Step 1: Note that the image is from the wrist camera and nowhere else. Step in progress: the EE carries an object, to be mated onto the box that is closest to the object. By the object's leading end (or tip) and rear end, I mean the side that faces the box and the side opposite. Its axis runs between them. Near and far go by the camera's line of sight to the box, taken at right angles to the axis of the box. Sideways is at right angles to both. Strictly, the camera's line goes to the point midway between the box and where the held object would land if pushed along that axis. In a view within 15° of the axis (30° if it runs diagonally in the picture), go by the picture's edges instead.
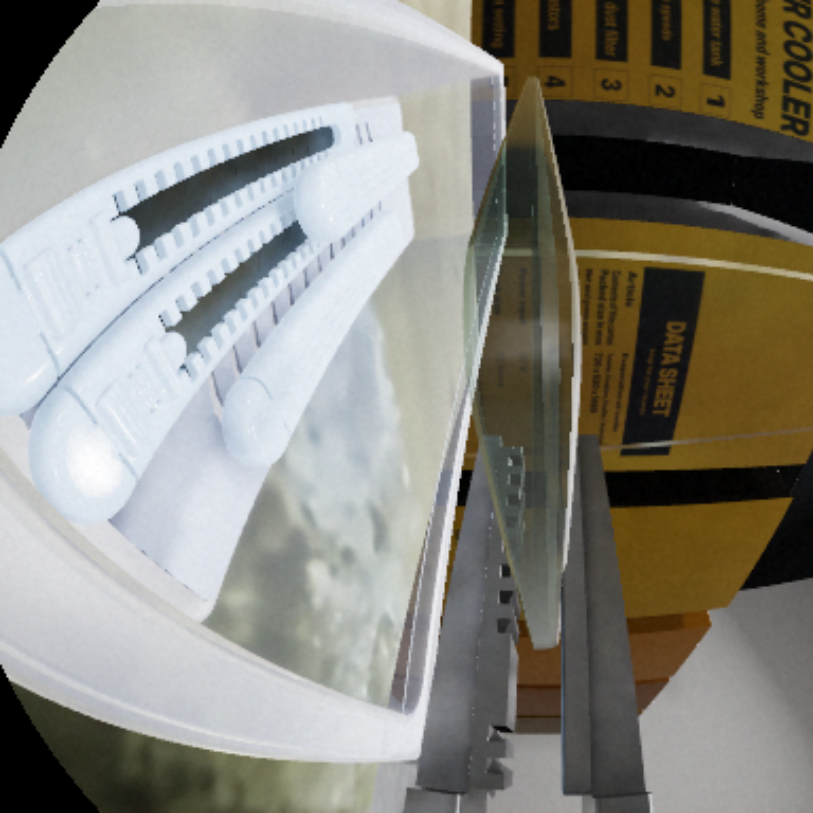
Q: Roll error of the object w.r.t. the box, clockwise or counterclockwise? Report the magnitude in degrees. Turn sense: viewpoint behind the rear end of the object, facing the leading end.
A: 4° counterclockwise
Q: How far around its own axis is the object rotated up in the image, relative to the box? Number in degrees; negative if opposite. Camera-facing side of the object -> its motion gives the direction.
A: -4
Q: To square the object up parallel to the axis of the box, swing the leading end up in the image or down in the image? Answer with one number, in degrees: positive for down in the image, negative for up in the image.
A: -2
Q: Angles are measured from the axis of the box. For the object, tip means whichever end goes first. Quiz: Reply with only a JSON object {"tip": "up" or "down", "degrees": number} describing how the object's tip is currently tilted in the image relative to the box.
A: {"tip": "down", "degrees": 2}
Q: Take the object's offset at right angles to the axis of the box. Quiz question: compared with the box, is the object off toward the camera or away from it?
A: Away from it
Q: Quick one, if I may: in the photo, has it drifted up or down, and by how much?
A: Down, 8.5 mm
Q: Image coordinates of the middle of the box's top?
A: (471,209)
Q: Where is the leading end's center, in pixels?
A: (526,230)
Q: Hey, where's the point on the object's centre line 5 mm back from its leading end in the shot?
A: (539,230)
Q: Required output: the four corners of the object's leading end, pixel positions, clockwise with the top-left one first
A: (527,76), (532,225), (533,653), (446,303)
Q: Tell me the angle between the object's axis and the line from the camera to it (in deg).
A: 88
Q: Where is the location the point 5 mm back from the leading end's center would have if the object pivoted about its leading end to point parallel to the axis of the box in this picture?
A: (539,230)
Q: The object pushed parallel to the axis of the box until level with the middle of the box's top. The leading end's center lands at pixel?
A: (483,231)
